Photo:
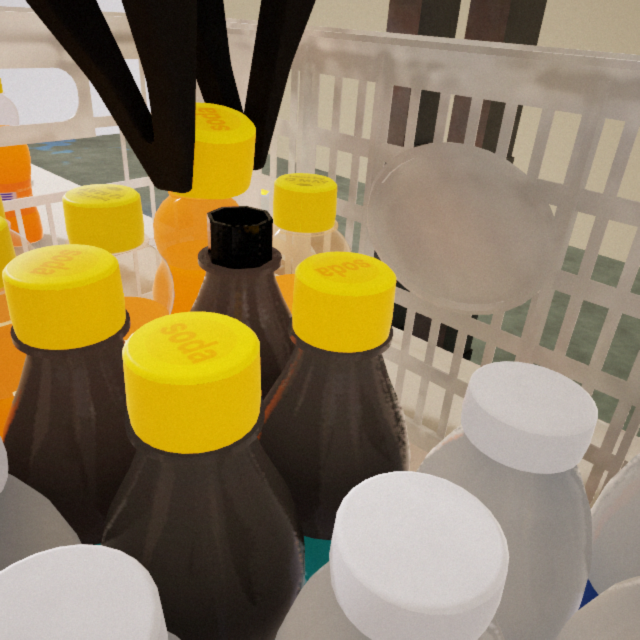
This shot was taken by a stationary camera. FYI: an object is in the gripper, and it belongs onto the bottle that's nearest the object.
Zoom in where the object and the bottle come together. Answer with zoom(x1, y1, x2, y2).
zoom(50, 80, 290, 320)
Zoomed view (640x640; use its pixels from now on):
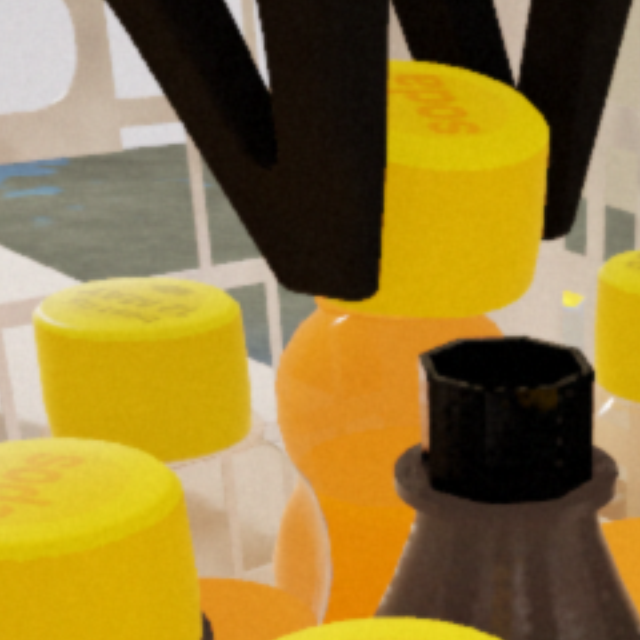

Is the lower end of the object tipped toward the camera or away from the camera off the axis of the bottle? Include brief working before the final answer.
If it were straight, the object would be seen about 75° from end-on
It's seen about 63° from end-on
Its tail end leans 75 - 63 = 12° toward the camera, so its lower end points away from the camera
Final answer: Away

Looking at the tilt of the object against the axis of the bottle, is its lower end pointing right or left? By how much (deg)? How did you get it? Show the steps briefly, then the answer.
Lower end at [418, 259]
10 mm back along its center line: [422, 180]
If it were straight, that would be at [415, 173]
The difference has a component of 7.8 px right
At about 8.82 px/mm, that's 7.8 / 8.82 = 0.9 mm
Its tail end leans asin(0.9 / 10) = 5° that way, so its lower end points left
Final answer: Left, 5°

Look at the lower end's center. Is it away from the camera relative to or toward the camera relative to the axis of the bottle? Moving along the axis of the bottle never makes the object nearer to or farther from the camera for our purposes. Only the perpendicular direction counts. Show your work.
Lower end at [418, 259], bottle at [505, 362]
Gap along the axis ≈ 15.2 mm
Pushed straight on, it lands at [422, 381]
Its miss has a component of 19.7 px toward the camera
Scale that way ≈ 2.6 px/mm
Offset = 19.7 / 2.6 = 7.6 mm
Final answer: Toward
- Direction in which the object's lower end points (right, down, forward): [-0.18, 0.75, 0.64]
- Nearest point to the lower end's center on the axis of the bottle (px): [504, 245]
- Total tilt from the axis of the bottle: 13°
